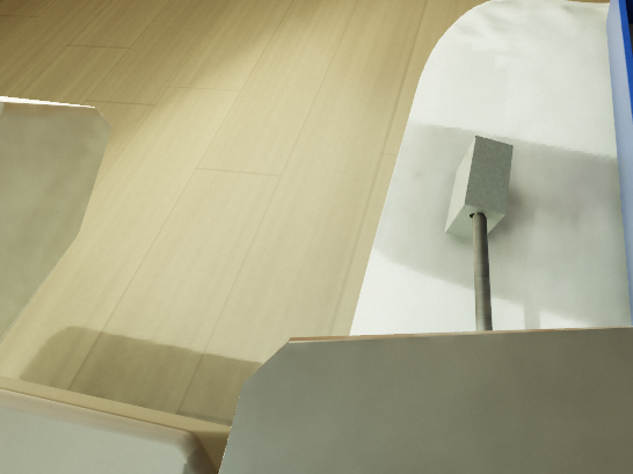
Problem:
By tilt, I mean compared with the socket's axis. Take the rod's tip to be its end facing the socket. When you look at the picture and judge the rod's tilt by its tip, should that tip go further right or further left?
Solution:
The tip should go further right.

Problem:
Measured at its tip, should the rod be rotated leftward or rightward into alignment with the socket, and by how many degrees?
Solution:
Rightward, 11°

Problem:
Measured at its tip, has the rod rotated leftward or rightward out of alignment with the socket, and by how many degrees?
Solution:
Leftward, 11°

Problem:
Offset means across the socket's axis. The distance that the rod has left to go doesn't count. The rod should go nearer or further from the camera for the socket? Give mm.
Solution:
Further, 5.6 mm.

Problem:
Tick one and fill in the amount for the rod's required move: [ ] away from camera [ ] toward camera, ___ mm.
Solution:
Away from camera, 5.6 mm

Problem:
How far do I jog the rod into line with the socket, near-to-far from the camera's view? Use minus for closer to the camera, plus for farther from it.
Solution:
+5.6 mm
